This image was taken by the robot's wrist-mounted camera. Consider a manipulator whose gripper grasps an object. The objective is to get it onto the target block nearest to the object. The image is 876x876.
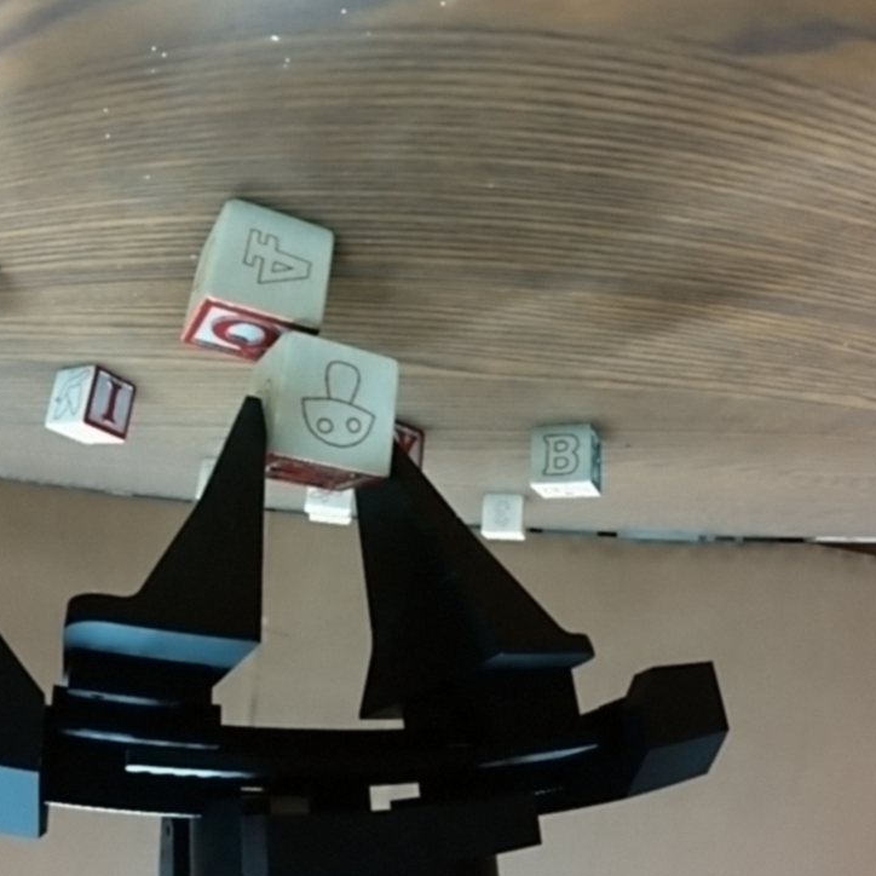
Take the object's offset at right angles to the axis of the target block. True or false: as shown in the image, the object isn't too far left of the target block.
True
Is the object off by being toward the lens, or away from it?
Away from the lens, 1.8 mm.
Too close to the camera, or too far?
Too far.
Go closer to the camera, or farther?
Closer.
